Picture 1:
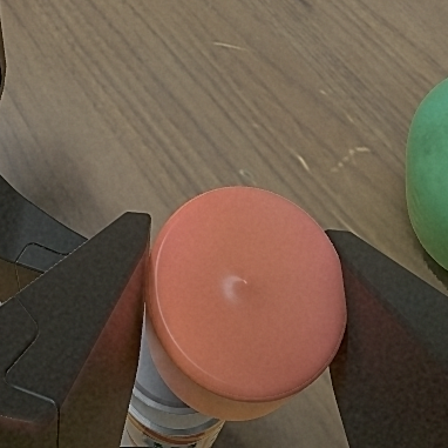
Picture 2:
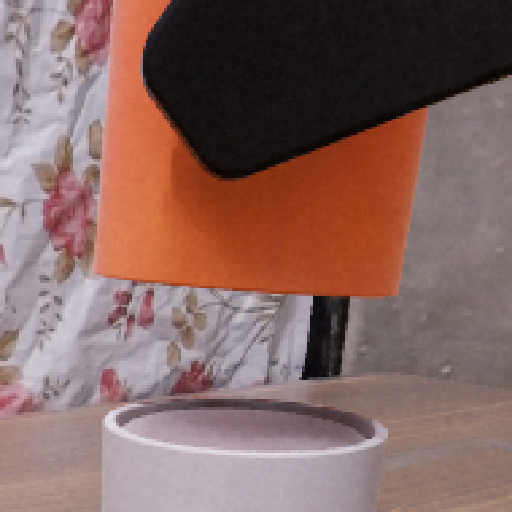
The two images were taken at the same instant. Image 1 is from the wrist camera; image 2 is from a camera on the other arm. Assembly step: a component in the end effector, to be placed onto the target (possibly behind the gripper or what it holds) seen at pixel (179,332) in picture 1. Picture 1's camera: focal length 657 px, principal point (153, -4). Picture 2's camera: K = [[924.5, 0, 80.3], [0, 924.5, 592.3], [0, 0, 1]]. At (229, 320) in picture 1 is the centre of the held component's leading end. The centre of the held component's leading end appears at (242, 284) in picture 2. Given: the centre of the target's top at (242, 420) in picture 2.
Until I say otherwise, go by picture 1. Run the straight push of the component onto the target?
Not yet. Swing the component's top 3 degrees toward the top of the picture, pivoting on its bottom. Shift the component 7.7 mm to the left and 0.7 mm toward the top of the picture. Then slide it straight on.
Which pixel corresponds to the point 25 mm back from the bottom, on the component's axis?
(247, 281)
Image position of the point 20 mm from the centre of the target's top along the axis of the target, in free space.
(183, 300)
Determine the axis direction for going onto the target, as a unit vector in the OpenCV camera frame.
[0.00, 0.64, 0.77]
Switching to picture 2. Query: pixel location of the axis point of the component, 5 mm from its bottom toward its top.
(249, 225)
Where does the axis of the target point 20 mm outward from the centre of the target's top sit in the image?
(263, 172)
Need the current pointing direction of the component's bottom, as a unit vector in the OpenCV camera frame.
[-0.06, 0.93, 0.36]
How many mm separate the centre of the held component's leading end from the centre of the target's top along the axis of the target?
11.0 mm
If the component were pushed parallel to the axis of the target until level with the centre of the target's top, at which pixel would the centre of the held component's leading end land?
(232, 404)
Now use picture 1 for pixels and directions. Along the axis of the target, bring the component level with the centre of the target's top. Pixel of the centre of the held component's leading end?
(224, 337)
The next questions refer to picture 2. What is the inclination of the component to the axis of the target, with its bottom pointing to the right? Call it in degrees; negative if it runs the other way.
-3
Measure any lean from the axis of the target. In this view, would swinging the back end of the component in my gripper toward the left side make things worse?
No
